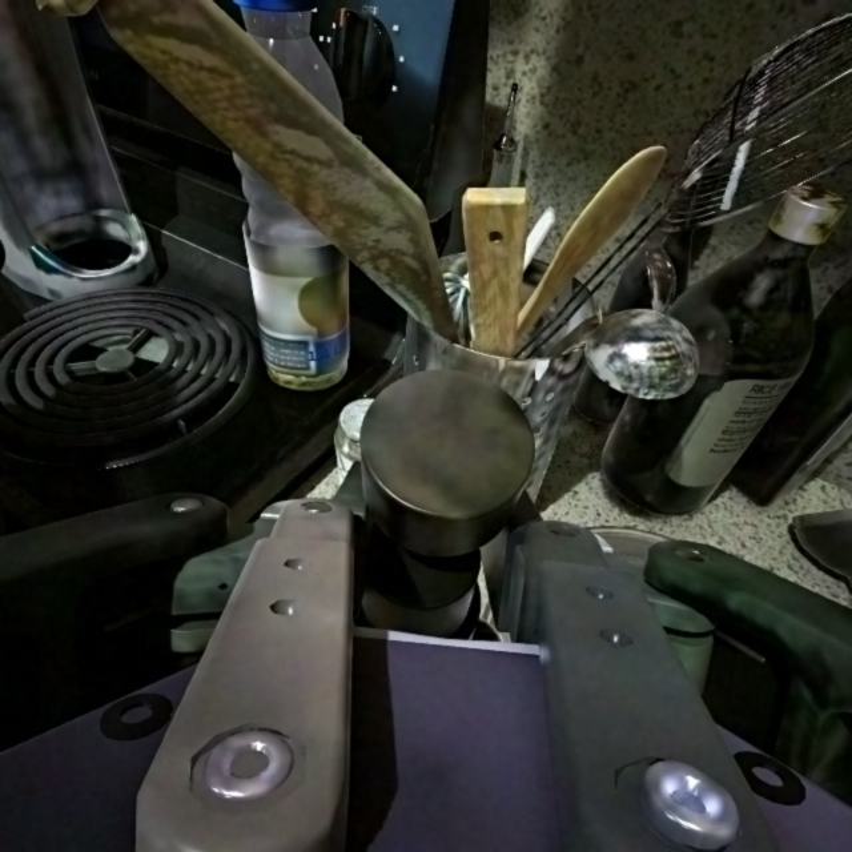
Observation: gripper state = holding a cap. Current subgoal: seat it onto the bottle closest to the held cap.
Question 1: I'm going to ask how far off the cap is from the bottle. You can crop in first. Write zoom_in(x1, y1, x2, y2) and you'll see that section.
zoom_in(260, 340, 610, 690)
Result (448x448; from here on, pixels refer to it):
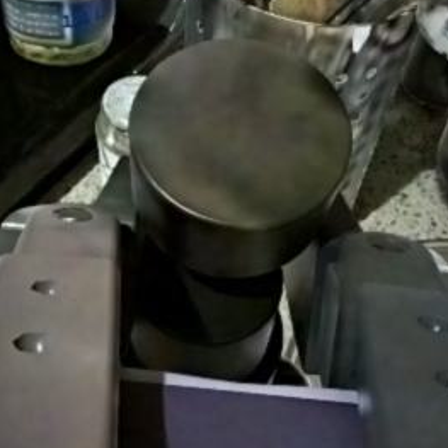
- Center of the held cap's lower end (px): (229, 188)
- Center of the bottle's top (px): (207, 271)
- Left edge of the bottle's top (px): (130, 259)
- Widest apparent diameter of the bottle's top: 155 px
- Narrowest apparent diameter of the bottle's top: 134 px
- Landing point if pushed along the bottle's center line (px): (223, 229)
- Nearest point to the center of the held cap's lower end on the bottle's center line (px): (213, 231)
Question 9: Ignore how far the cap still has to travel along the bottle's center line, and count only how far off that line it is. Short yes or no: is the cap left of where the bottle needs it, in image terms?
No
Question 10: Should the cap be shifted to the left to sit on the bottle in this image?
Yes
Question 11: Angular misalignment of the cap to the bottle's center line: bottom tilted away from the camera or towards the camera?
Away
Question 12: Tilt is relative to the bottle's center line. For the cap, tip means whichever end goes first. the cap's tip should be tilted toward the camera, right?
yes
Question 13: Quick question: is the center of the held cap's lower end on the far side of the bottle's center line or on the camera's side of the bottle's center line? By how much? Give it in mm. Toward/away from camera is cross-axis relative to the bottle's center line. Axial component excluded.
8 mm to the far side
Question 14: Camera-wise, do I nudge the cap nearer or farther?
nearer
